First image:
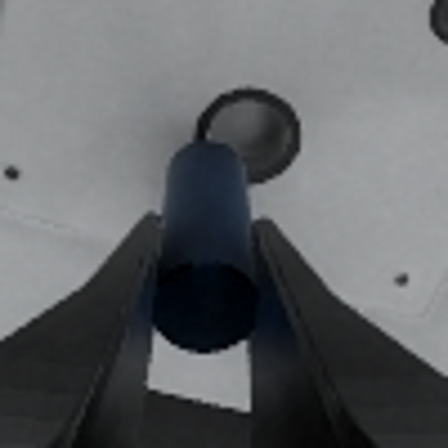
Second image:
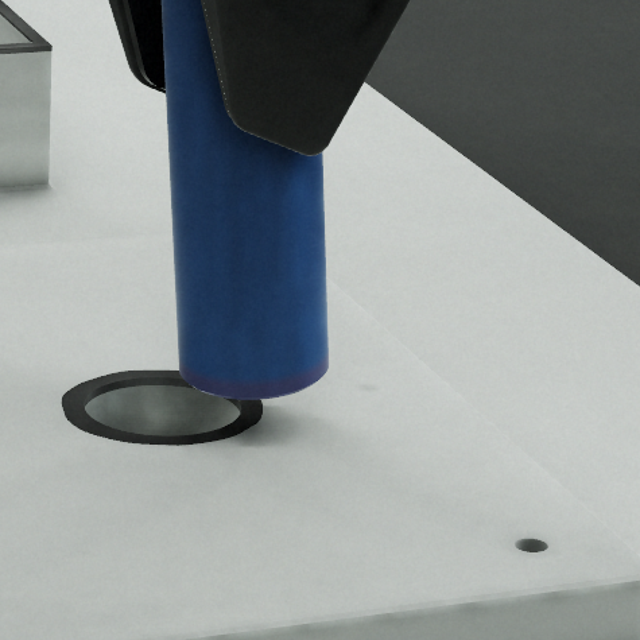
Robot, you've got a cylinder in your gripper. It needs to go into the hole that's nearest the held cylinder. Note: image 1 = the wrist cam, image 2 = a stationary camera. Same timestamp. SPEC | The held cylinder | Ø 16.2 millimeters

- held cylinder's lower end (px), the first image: (206, 177)
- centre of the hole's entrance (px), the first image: (248, 138)
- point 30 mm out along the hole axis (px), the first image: (255, 214)
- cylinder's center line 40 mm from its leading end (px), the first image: (205, 276)
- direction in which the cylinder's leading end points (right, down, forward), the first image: [0.06, -0.24, 0.97]
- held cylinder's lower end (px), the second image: (254, 370)
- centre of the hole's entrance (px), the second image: (162, 406)
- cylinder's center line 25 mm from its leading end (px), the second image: (245, 153)
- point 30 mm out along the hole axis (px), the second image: (170, 143)
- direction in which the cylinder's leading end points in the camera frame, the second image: [0.02, 0.92, 0.40]
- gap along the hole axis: 6 mm
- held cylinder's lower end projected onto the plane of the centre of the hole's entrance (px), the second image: (252, 420)
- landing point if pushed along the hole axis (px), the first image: (206, 163)

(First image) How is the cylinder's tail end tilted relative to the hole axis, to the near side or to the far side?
near side

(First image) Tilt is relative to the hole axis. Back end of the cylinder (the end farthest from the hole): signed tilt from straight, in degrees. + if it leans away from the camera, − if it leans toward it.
-5°

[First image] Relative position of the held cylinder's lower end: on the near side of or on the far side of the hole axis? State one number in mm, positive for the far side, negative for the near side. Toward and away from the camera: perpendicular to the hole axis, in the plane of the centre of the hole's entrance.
+5

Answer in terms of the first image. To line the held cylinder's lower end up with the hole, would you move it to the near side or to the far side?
near side

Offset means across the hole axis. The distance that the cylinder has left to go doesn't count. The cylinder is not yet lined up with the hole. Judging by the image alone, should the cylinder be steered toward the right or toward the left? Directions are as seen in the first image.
Toward the right
